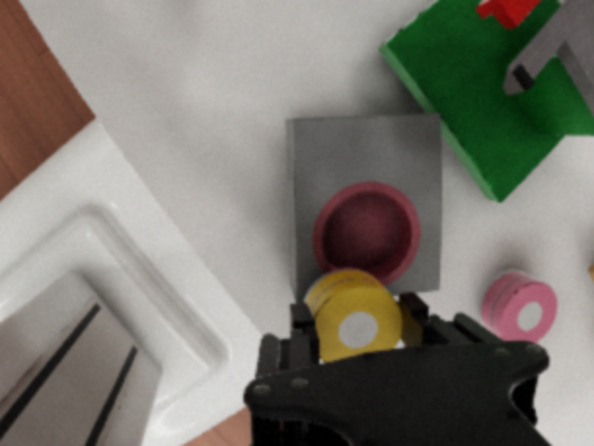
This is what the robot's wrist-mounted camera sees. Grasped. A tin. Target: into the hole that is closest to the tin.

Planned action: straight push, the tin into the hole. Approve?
Not yet. Shift the tin 10.3 mm right and 31.1 mm toward the top of the picture. Then slide it straight in.
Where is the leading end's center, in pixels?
(344, 307)
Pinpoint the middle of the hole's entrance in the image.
(367, 237)
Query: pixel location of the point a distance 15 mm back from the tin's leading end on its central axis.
(351, 319)
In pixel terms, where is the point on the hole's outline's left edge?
(321, 239)
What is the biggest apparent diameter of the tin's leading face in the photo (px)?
84 px
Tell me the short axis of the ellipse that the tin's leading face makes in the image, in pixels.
75 px
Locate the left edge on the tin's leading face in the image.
(302, 309)
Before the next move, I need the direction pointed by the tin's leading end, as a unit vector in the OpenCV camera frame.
[-0.01, 0.01, 1.00]
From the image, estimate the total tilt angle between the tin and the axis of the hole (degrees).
0.4 deg
